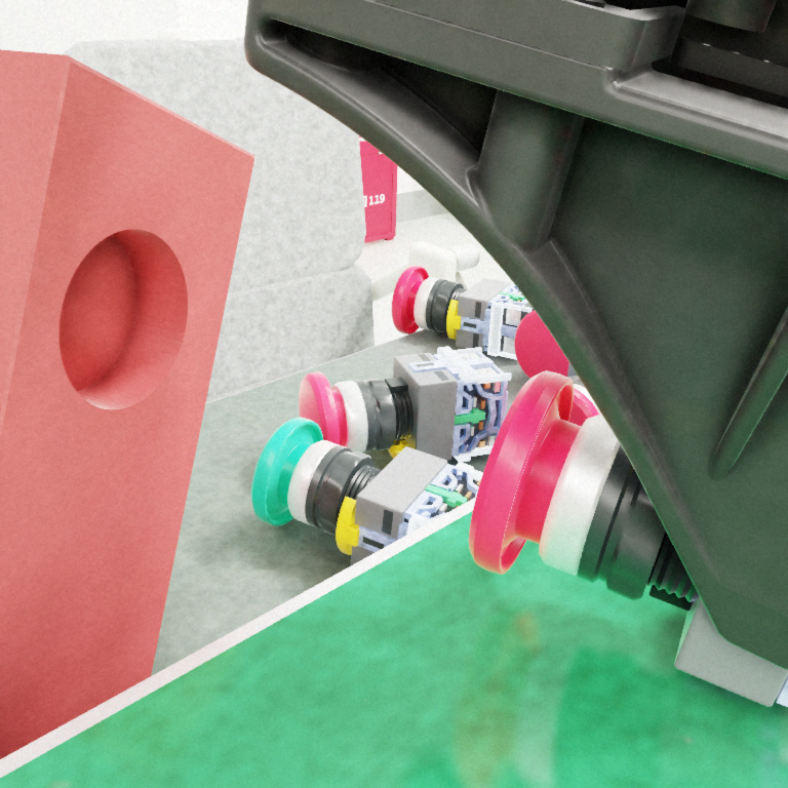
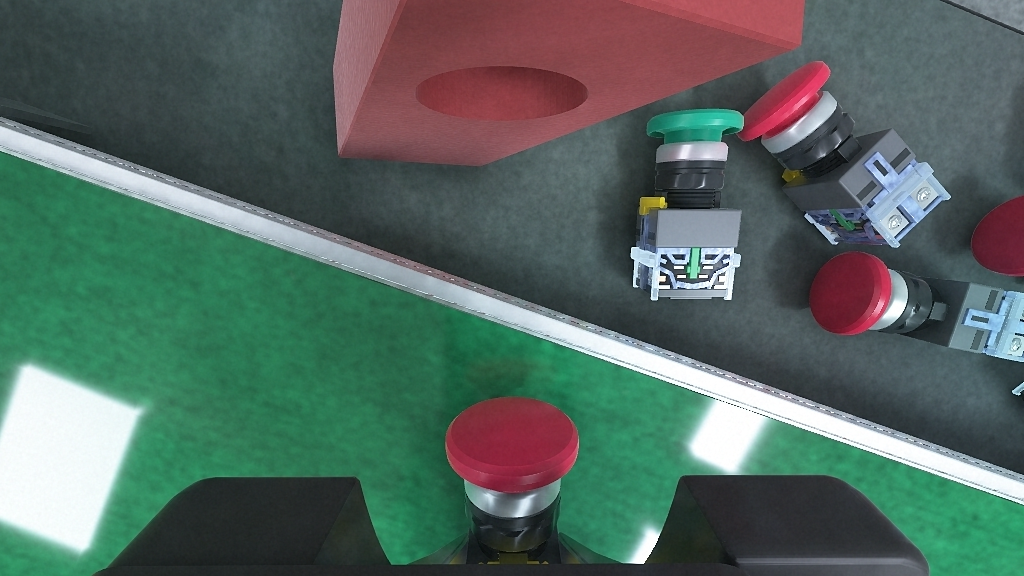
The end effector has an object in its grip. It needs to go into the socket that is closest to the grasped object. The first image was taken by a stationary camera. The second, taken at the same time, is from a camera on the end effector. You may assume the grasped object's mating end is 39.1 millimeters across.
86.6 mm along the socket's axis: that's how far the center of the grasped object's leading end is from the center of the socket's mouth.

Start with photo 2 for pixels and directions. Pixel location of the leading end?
(511, 422)
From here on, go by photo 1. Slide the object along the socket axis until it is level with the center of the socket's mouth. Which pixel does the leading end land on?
(141, 369)
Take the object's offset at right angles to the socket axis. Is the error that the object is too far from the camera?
Yes
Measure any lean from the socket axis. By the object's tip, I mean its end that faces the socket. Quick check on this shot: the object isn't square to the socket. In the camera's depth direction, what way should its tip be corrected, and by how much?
Away from the camera, 3.5°
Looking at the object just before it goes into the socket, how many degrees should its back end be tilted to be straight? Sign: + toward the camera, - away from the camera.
+3.5°
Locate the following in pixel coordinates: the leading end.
(498, 462)
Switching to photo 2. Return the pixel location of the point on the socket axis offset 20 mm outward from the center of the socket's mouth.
(502, 185)
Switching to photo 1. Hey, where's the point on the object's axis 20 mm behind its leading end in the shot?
(600, 499)
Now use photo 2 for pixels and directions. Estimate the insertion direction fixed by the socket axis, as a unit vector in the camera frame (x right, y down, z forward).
[0.00, -0.99, -0.14]
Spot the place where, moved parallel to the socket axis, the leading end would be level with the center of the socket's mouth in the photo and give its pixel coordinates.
(510, 113)
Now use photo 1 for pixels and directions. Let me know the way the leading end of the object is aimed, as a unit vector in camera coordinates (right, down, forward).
[-0.89, -0.31, 0.33]
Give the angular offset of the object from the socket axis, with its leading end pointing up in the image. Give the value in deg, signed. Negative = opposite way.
5.5
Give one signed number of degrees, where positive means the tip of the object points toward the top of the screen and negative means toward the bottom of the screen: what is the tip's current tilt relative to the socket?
5.5
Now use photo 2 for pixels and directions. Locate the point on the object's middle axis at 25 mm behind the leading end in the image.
(512, 494)
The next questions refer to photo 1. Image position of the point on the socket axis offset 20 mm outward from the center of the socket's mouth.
(202, 338)
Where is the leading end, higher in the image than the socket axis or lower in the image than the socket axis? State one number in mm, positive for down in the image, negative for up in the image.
10
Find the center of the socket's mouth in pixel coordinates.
(129, 320)
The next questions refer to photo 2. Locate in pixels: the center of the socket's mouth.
(501, 98)
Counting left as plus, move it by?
2 mm
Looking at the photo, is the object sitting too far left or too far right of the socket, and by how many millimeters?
Too far right, 2 mm
